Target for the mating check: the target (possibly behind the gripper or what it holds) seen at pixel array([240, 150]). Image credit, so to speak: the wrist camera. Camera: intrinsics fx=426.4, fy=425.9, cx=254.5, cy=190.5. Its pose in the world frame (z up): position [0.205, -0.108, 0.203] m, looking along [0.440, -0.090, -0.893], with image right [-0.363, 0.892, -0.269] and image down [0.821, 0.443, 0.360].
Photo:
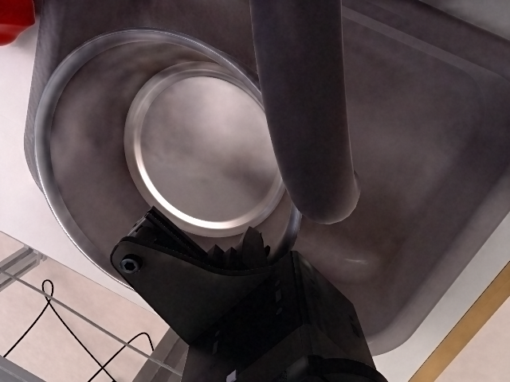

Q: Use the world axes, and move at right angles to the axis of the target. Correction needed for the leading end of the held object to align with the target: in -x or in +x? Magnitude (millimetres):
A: -x, 7.7 mm
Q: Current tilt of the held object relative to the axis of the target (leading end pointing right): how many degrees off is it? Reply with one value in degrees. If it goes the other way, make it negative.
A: 2
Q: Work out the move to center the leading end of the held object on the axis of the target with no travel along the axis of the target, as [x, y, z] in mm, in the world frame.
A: [-7.7, 15.0, 0.0]
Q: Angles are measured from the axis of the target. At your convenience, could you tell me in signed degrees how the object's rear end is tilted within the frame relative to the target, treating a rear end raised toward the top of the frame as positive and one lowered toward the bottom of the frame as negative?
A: +3°
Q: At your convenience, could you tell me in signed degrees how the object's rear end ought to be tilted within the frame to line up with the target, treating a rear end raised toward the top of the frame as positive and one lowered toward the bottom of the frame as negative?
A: -3°
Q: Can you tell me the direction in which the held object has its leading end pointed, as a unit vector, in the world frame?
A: [0.04, 0.05, -1.00]
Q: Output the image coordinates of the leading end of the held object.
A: [206, 152]
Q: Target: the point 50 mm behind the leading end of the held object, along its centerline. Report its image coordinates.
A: [156, 180]
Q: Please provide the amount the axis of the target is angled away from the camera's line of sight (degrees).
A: 24°
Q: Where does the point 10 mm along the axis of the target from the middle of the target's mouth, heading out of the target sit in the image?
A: [234, 156]
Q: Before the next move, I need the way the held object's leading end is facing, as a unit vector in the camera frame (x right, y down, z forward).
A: [0.30, -0.30, 0.90]
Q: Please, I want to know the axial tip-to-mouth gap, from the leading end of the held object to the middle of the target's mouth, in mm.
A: 3.5 mm
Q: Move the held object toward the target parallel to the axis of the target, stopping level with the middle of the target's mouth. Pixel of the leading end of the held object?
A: [209, 150]
